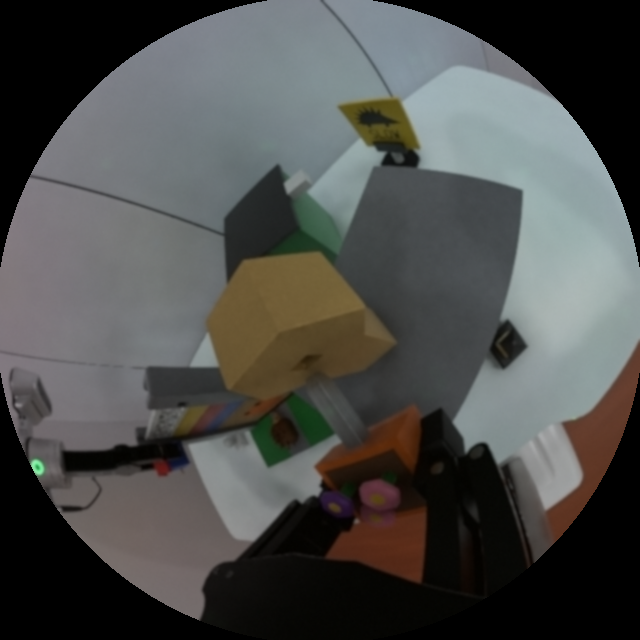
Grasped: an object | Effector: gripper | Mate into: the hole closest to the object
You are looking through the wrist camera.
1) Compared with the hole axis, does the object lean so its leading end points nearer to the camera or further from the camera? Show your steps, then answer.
If it were straight, the object would be seen about 74° from end-on
It's seen about 85° from end-on
Its rear end leans 85 - 74 = 11° further from the camera, so its leading end points nearer to the camera
Final answer: Nearer
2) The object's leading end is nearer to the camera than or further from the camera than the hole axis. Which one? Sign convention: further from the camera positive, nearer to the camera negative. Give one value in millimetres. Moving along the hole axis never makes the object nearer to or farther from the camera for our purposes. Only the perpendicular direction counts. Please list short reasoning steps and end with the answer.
Leading end at (312,375), hole at (306,362)
Gap along the axis ≈ 1.7 mm
Pushed straight in, it lands at (309,371)
Its miss has a component of 8.6 px further from the camera
Scale that way ≈ 0.99 px/mm
Offset = 8.6 / 0.99 = 8.7 mm
Final answer: +8.7
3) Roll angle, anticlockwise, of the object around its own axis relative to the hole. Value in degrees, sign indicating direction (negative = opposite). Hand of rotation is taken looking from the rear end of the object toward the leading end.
+6
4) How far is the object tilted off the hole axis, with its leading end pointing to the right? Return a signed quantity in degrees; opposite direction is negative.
-3
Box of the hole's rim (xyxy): [288, 354, 323, 371]
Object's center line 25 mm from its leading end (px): (354,435)
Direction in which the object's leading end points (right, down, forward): [-0.56, -0.78, 0.27]
